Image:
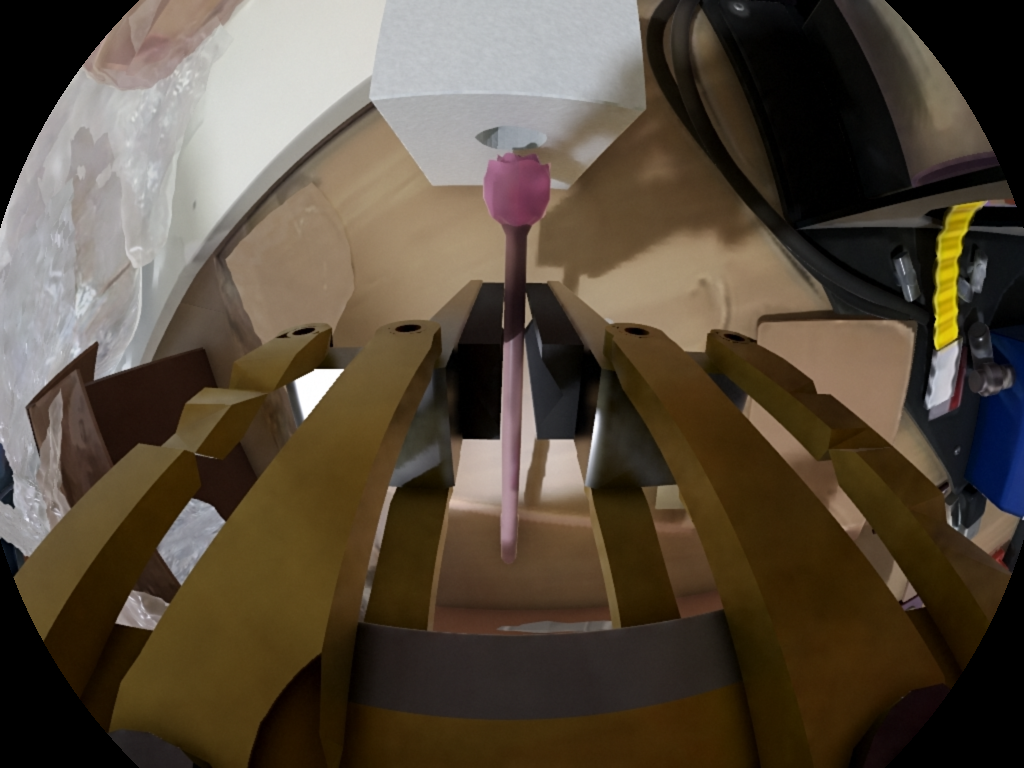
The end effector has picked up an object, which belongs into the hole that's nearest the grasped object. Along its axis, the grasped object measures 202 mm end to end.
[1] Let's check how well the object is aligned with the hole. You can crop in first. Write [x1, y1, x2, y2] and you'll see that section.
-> [390, 40, 740, 390]
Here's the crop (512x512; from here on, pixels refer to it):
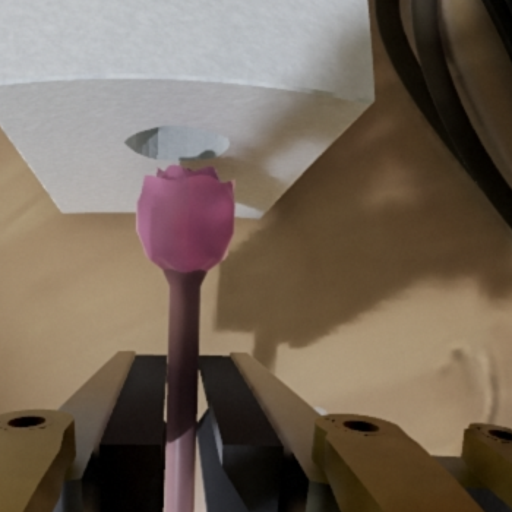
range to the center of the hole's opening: 11.7 cm
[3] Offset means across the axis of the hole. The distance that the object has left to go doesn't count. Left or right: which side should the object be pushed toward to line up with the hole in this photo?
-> left
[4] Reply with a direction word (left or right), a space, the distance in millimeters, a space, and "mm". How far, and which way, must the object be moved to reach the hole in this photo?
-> left 2.1 mm
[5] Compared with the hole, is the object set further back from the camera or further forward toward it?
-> Further back
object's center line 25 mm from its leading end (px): [185, 281]
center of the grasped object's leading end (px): [187, 166]
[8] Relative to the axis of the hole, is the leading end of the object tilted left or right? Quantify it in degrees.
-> 1° left
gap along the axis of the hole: 4.4 mm
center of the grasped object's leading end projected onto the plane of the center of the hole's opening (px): [188, 147]
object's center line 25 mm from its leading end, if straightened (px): [184, 281]
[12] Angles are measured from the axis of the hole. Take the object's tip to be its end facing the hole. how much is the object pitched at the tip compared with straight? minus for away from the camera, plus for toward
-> +15°
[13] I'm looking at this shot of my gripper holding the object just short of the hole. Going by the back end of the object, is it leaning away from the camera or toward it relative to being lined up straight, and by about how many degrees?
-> Away from the camera, 15°
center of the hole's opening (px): [177, 144]
